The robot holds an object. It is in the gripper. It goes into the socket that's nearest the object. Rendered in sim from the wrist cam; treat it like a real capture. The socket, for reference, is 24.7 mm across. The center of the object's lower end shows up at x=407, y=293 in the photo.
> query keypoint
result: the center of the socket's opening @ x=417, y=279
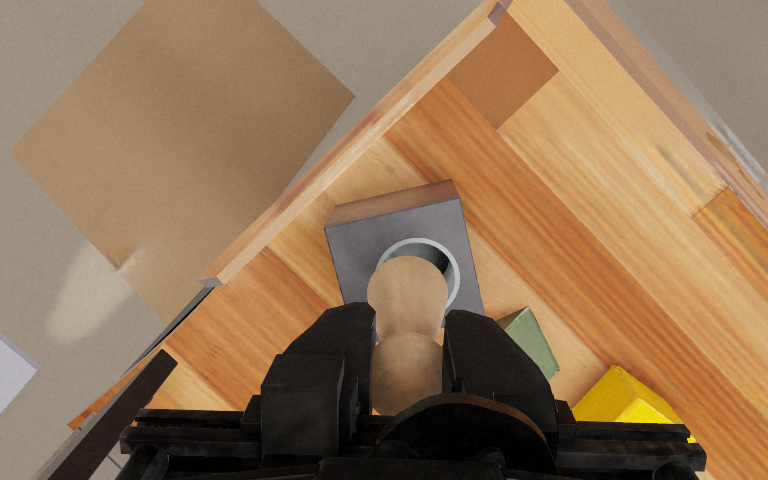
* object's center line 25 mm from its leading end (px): x=407, y=329
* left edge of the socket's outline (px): x=379, y=280
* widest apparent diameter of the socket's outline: 76 px
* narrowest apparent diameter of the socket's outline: 72 px
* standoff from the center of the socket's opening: 21.7 mm
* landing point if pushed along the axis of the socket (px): x=407, y=272
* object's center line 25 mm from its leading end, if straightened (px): x=407, y=324

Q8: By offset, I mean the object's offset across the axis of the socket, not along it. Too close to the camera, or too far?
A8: Too close.

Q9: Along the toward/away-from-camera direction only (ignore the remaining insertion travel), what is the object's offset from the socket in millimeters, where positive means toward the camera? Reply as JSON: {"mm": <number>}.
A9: {"mm": 2.4}

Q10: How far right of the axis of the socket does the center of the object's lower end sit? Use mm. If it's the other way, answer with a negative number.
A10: -3.2

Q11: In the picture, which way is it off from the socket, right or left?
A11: left

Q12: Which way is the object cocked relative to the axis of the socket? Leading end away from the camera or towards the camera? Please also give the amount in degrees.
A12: 3° towards

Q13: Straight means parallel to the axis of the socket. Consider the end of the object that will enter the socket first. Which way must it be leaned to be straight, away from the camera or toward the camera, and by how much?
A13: Away from the camera, 3°
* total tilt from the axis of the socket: 3°
